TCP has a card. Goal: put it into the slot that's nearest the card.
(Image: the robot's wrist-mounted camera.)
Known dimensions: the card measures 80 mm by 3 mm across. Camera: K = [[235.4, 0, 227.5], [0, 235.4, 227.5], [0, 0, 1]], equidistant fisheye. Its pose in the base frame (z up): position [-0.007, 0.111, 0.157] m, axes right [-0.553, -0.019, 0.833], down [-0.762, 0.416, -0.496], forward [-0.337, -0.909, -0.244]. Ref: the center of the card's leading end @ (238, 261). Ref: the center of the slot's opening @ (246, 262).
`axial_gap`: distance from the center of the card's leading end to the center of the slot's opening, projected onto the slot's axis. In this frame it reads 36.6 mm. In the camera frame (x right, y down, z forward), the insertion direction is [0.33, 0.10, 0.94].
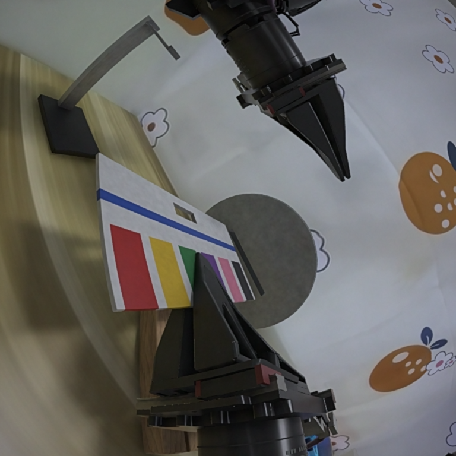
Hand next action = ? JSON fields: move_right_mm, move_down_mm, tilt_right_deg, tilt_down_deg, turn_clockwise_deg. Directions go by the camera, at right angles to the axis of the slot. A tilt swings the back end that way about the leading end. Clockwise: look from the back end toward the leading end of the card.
{"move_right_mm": -1.5, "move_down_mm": 2.4, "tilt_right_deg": 6, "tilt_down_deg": 8, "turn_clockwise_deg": -1}
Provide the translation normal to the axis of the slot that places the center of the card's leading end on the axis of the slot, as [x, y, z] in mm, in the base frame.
[-1.2, 0.8, -2.4]
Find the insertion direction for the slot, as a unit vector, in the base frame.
[-0.57, -0.82, 0.00]
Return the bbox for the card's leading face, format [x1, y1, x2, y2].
[222, 225, 255, 300]
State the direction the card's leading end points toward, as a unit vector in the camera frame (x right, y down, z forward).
[0.42, 0.24, 0.88]
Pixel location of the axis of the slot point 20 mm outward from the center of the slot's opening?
(241, 262)
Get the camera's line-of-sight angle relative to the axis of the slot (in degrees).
15 degrees
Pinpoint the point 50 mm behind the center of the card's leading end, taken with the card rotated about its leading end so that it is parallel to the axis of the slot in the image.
(218, 263)
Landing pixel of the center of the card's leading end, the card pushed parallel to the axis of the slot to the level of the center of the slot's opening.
(247, 259)
